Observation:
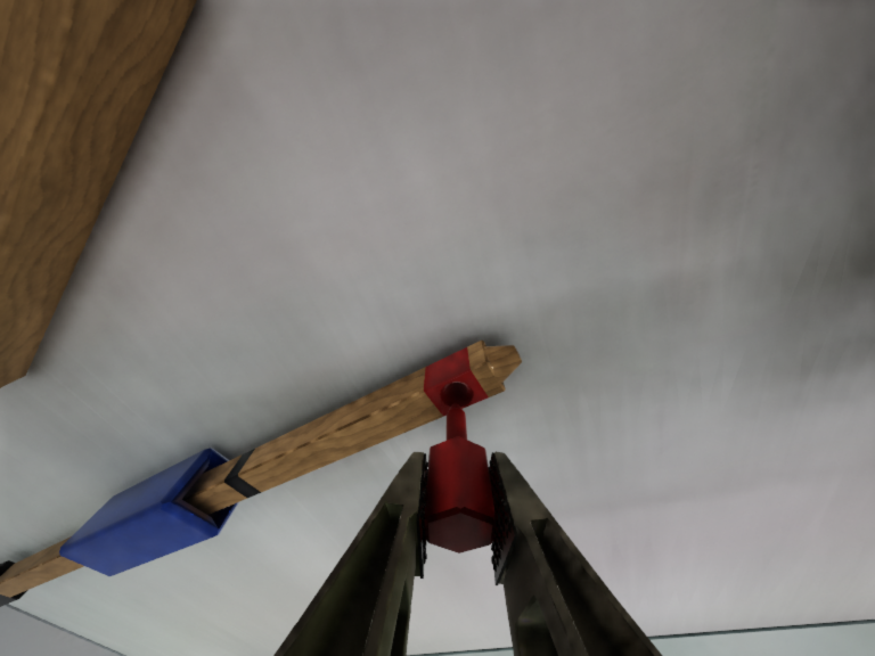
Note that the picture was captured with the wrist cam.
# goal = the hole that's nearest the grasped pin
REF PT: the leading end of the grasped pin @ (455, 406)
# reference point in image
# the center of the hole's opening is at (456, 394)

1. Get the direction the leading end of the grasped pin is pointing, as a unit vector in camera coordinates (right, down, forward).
[0.03, -0.46, 0.89]
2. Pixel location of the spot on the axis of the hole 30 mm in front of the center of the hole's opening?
(460, 465)
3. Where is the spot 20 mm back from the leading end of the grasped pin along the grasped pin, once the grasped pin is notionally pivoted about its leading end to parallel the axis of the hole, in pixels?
(457, 451)
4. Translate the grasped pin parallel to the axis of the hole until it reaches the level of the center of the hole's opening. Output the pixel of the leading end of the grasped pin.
(455, 401)
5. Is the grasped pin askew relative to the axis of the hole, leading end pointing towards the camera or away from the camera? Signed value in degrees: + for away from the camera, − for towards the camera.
+1
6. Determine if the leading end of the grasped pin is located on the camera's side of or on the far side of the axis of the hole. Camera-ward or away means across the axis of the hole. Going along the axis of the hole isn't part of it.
Far side
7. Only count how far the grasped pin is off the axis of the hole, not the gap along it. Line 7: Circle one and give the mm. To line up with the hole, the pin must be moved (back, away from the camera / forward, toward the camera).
Forward, toward the camera, 3.2 mm
